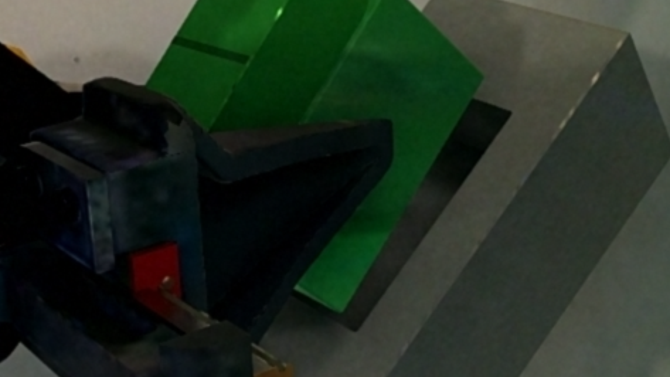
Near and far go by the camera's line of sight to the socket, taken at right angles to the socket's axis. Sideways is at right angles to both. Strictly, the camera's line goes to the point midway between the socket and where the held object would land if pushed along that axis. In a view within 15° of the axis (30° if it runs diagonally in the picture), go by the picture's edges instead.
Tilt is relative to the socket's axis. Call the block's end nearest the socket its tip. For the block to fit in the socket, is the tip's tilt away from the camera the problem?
No
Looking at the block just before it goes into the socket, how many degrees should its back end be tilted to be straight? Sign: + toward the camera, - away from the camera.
+6°
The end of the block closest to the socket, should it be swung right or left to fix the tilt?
It should be swung left.
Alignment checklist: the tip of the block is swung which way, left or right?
right
